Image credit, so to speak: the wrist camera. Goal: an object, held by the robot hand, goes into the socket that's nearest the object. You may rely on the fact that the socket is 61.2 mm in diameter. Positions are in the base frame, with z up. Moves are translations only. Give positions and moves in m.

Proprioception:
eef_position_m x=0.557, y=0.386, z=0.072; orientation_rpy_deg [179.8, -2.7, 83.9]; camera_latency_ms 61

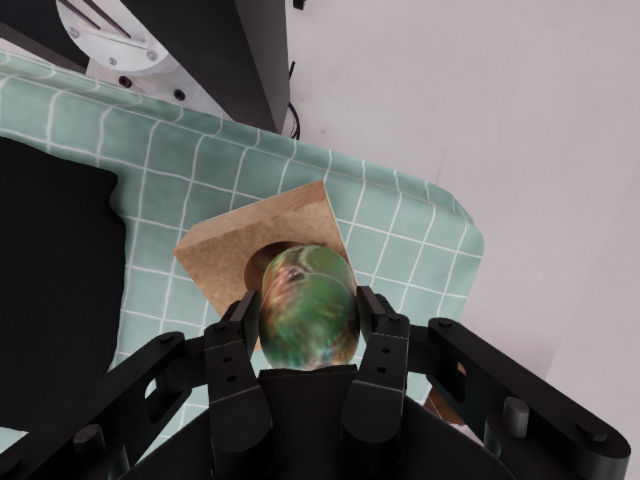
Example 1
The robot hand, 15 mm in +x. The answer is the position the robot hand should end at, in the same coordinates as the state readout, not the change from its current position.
x=0.572, y=0.386, z=0.072
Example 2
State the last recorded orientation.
[179.8, -2.7, 83.9]
